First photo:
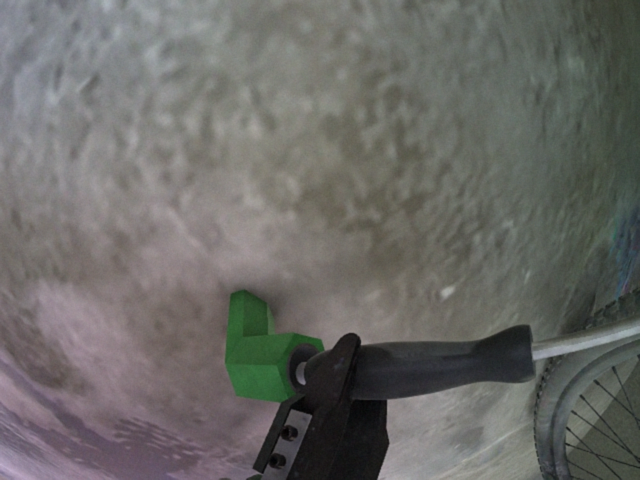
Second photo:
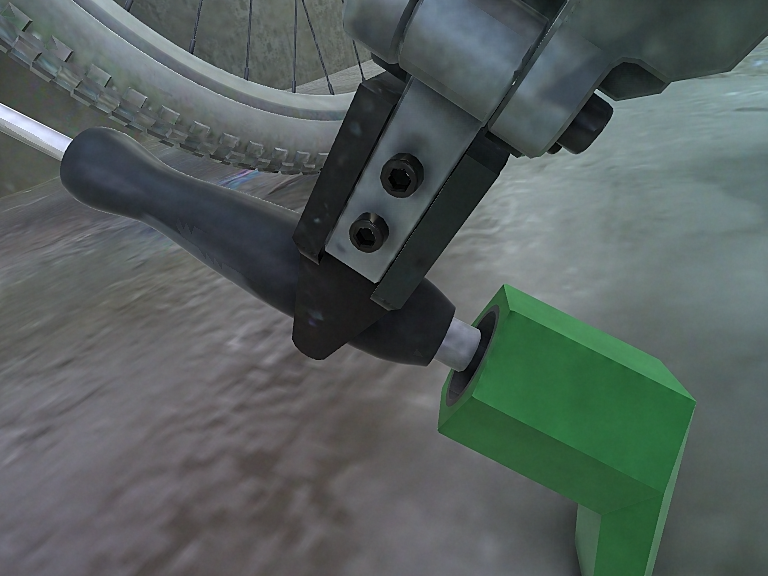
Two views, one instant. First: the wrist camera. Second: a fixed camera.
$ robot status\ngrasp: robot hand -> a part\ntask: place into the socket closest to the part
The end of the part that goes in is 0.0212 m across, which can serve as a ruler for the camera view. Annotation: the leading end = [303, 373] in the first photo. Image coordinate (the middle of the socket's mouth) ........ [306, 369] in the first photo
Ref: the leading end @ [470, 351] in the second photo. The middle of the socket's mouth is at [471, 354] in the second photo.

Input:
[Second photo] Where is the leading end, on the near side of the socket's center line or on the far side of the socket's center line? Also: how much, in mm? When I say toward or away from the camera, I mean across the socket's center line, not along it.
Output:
near side, 3.9 mm

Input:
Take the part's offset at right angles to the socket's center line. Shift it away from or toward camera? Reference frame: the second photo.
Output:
Away

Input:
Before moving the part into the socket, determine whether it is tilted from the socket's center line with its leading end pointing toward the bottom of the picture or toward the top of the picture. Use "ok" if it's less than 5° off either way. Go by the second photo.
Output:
ok
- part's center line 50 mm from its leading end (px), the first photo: [404, 369]
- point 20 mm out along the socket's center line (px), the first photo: [341, 369]
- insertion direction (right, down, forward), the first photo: [-0.75, 0.27, 0.60]
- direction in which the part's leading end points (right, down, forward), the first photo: [-0.75, 0.28, 0.60]
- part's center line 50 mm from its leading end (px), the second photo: [270, 251]
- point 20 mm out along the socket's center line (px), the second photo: [393, 315]
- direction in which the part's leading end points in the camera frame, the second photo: [0.90, 0.44, -0.03]
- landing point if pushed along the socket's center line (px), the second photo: [475, 354]
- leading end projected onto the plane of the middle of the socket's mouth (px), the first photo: [301, 373]

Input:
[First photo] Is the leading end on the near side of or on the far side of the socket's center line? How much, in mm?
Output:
near side, 3.6 mm

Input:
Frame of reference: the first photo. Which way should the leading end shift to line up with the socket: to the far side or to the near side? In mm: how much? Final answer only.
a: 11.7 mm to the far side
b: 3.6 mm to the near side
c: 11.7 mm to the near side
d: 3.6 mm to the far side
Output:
d
